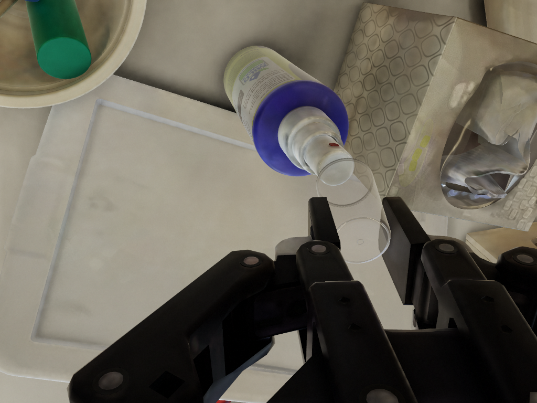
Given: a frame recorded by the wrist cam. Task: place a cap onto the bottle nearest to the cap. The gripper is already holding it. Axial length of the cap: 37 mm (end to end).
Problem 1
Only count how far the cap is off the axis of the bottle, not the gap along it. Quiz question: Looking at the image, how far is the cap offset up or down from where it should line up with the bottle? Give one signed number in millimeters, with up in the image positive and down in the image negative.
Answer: -3.0 mm
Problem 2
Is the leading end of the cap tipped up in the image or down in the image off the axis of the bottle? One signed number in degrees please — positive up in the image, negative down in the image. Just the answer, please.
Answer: +9
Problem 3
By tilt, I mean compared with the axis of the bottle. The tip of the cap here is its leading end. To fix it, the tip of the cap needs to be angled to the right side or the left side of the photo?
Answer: It needs to be angled to the left side.
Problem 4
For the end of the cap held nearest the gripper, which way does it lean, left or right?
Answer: left
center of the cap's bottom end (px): (344, 183)
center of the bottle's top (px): (336, 168)
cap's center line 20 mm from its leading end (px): (352, 212)
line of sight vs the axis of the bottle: 29°
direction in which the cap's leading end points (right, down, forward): [-0.01, -0.57, 0.82]
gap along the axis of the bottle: 8.2 mm
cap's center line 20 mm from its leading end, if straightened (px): (363, 204)
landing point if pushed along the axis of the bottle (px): (337, 175)
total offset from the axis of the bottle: 3.1 mm
